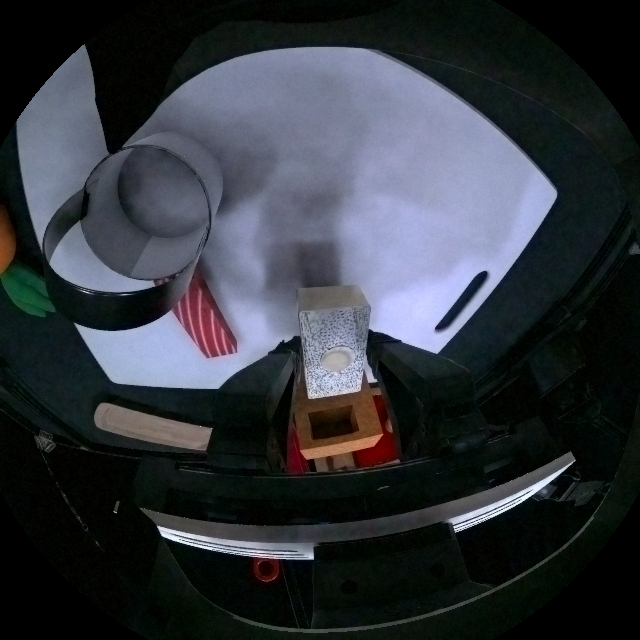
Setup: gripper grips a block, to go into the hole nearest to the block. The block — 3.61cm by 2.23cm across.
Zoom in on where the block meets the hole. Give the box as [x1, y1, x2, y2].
[210, 210, 470, 470]
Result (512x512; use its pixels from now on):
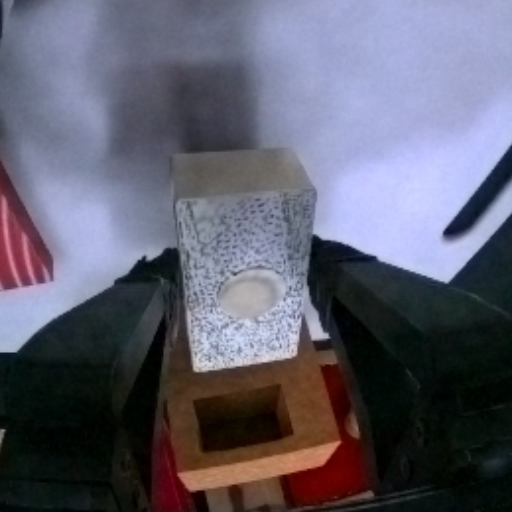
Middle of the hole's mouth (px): [242, 418]
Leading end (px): [240, 341]
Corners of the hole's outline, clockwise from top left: [191, 400], [281, 383], [294, 436], [200, 454]
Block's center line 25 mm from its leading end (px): [240, 294]
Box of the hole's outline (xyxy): [191, 383, 294, 454]
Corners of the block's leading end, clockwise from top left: [186, 325], [281, 312], [296, 357], [193, 373]
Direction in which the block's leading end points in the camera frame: [0.03, 0.79, 0.62]
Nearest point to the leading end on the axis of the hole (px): [242, 393]
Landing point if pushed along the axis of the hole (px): [240, 373]
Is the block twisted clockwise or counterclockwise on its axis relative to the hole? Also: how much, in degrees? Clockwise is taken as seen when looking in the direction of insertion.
Clockwise, 1°
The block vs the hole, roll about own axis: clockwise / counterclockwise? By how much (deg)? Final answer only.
Clockwise, 1°
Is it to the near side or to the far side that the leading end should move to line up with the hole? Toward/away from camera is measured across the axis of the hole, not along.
Near side
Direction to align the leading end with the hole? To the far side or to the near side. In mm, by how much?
Near side, 19.9 mm
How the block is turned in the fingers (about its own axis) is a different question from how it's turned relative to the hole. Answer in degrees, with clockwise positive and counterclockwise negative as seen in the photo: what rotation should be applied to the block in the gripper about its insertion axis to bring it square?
+6°
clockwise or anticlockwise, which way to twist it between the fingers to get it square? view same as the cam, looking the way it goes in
clockwise
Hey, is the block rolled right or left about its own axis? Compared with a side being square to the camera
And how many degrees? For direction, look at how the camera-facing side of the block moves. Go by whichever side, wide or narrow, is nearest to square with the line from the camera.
Right, 10°
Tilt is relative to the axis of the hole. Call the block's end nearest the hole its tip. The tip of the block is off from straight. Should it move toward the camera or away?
away
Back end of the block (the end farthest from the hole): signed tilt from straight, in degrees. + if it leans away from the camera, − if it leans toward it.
12°
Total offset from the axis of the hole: 19.9 mm
